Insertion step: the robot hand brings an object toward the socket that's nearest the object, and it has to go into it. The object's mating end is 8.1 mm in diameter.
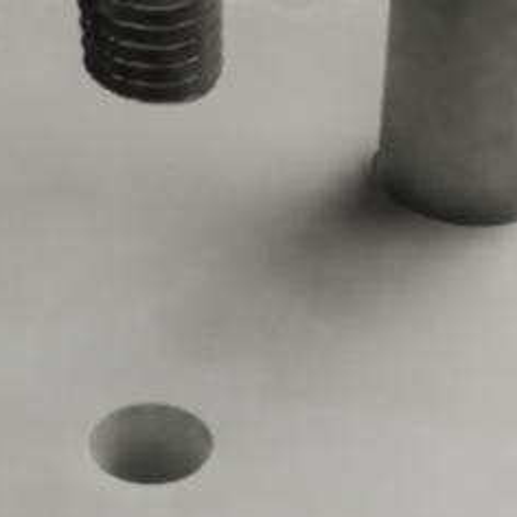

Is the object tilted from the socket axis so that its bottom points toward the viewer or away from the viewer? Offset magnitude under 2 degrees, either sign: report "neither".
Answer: away
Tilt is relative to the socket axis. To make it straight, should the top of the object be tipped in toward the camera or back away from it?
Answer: It should be tipped 7.3 degrees back away from the camera.
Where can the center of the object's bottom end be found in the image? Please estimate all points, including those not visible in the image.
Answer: [154, 68]
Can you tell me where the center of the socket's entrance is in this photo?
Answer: [150, 442]
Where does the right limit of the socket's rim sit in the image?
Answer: [211, 441]
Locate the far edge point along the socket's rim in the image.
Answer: [148, 403]
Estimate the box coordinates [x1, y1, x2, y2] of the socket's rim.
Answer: [88, 403, 211, 482]
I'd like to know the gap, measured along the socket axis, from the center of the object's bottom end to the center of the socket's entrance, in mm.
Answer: 29.8 mm
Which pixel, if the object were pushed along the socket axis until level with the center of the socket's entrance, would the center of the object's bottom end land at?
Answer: [173, 426]
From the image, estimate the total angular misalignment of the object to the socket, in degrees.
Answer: 7.4 degrees
